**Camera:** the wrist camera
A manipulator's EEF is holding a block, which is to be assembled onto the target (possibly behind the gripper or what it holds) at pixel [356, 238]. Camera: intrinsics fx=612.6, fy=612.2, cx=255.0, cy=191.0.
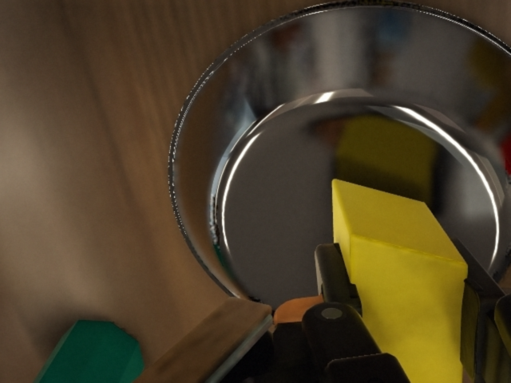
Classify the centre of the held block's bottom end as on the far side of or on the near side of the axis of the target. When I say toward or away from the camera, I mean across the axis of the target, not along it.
near side

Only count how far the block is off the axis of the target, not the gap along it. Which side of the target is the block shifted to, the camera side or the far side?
The camera side, 2.5 mm.

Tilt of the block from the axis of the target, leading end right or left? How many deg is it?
left, 10 degrees

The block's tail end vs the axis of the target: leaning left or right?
right

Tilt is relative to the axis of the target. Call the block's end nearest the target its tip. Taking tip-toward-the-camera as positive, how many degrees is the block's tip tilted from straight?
-11 degrees
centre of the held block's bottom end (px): (378,251)
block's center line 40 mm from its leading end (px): (408,324)
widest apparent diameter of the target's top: 296 px
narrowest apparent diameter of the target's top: 240 px
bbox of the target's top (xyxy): [215, 102, 510, 344]
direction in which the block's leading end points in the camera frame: [0.02, -0.34, 0.94]
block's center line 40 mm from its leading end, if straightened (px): (377,348)
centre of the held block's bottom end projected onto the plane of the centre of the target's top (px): (379,232)
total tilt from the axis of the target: 14 degrees
